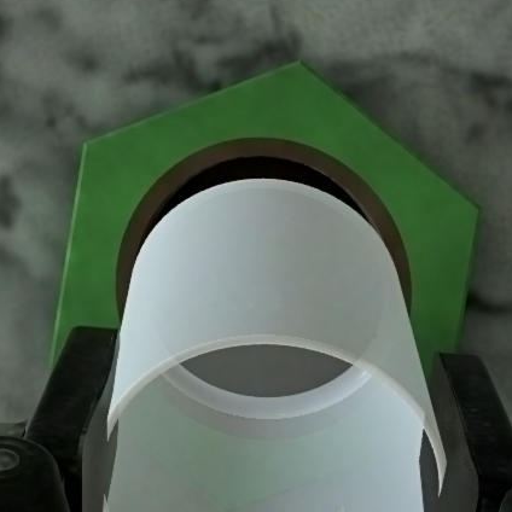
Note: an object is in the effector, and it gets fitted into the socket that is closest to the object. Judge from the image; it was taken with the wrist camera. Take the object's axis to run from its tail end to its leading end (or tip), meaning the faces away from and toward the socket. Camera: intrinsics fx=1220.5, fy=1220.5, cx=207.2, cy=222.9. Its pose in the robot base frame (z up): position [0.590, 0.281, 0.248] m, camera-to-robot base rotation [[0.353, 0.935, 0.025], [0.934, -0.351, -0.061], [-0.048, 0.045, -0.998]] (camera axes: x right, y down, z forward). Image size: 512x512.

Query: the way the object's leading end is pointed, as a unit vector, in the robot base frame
[-0.40, 0.14, -0.91]
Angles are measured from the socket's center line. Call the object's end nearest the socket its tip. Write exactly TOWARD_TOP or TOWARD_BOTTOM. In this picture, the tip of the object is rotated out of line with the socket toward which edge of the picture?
TOWARD_TOP
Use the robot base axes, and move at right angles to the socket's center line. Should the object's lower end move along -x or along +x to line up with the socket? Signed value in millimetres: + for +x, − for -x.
-0.2
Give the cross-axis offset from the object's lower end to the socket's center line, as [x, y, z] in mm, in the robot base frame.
[-0.2, -0.3, 0.0]
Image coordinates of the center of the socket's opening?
(262, 289)
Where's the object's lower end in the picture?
(264, 297)
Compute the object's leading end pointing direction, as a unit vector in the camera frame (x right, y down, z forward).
[0.04, -0.46, 0.89]
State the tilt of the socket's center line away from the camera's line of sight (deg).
5.7
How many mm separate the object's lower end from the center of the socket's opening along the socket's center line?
Unclear from nearly end-on: probably 5 to 28 mm. A look from the side would settle it.
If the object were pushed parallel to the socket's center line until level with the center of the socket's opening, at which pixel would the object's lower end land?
(264, 289)
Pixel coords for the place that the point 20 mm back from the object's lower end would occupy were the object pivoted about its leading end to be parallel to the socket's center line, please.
(264, 311)
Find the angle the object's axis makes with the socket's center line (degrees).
24.9
